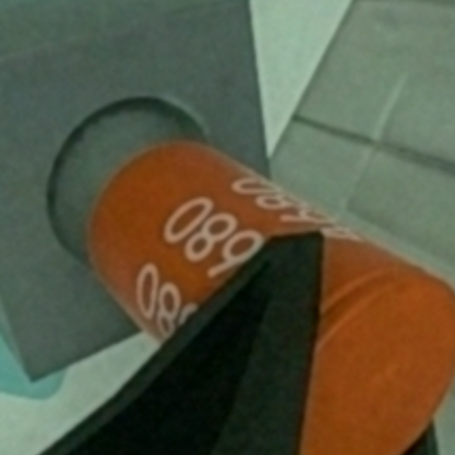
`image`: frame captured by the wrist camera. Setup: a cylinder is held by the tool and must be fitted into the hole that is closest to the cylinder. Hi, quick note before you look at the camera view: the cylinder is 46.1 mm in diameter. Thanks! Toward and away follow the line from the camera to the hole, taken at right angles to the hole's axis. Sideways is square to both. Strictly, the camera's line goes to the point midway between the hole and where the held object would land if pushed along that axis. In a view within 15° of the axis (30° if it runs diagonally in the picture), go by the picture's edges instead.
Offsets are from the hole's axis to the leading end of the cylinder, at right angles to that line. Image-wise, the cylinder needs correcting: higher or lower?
Higher
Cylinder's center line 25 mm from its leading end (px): (219, 267)
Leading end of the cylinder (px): (169, 225)
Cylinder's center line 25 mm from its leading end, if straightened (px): (223, 261)
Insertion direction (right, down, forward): [-0.64, -0.20, 0.74]
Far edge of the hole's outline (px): (196, 230)
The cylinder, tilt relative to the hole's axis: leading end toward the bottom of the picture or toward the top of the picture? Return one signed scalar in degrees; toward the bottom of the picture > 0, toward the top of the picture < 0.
-4
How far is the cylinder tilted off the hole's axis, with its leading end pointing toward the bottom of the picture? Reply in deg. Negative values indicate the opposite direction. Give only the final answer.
-4
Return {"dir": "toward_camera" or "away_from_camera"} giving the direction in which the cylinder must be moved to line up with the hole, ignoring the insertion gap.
{"dir": "toward_camera"}
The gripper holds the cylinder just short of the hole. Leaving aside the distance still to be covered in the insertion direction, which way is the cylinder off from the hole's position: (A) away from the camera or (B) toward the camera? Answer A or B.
A
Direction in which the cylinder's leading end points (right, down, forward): [-0.60, -0.25, 0.76]
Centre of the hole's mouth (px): (135, 189)
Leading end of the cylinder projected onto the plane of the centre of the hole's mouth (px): (143, 207)
